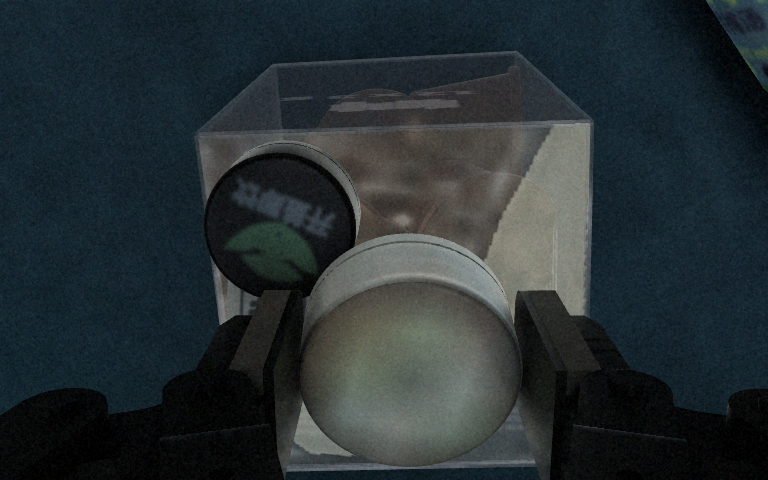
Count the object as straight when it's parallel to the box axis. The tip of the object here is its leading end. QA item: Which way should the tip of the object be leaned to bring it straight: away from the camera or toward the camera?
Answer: The tip should be leaned 5° away from the camera.

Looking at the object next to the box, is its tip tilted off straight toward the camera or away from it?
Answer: Its tip is tilted off toward the camera.

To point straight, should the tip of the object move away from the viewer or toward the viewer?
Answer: away

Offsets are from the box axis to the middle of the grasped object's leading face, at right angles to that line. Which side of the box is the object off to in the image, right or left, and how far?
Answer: Right, 0.6 mm

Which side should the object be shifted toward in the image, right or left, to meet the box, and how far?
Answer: Left, 0.6 mm

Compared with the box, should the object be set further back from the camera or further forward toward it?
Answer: Further back

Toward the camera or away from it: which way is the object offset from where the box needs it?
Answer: Toward
